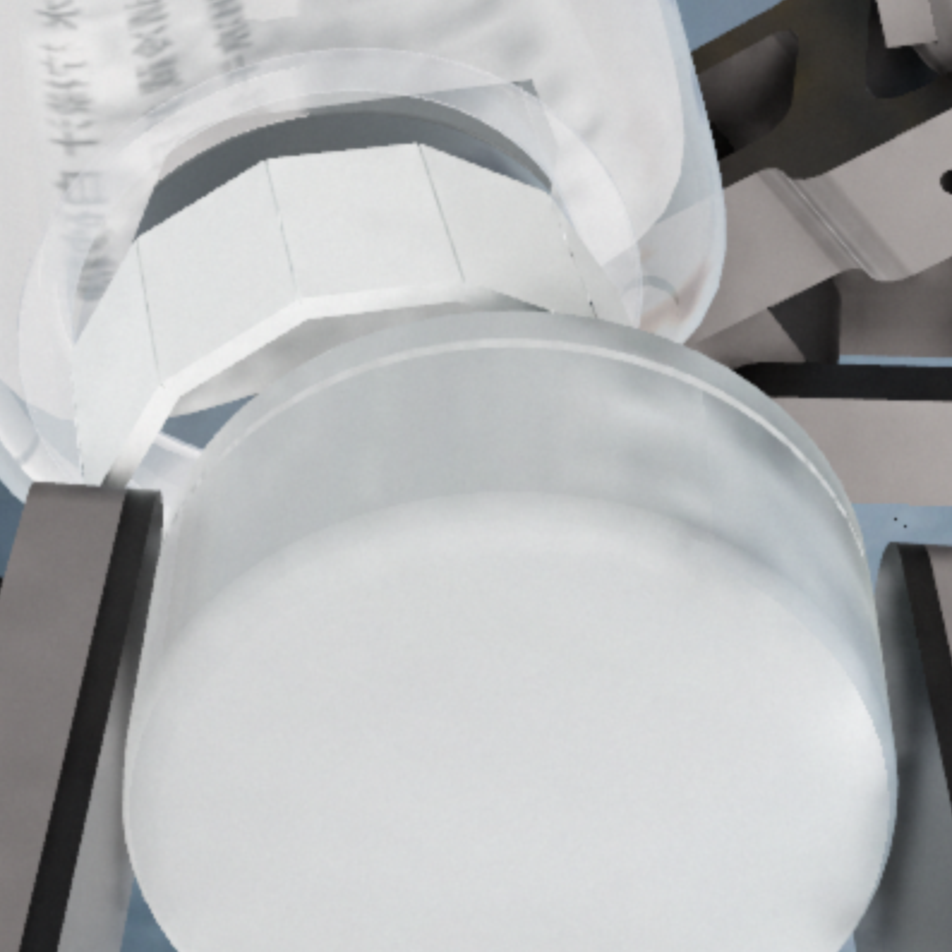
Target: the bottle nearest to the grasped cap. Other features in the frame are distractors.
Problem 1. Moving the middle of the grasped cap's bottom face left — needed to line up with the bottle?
Yes
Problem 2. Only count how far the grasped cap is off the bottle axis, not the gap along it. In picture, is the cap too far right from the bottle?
Yes
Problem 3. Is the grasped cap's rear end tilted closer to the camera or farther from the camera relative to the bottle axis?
Closer
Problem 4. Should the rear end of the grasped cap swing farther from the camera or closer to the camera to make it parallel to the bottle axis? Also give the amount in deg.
5° farther
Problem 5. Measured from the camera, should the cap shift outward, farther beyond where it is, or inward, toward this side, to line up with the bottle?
Inward
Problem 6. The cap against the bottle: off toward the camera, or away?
away
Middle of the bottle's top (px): [390, 530]
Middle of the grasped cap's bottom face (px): [512, 608]
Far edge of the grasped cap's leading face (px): [576, 870]
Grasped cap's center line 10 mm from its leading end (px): [512, 727]
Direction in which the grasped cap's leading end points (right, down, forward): [-0.03, -0.48, 0.88]
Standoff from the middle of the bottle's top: 5.9 mm
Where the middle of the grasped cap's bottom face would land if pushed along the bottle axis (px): [492, 542]
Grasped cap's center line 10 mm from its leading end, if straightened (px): [548, 730]
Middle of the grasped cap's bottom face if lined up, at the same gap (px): [407, 597]
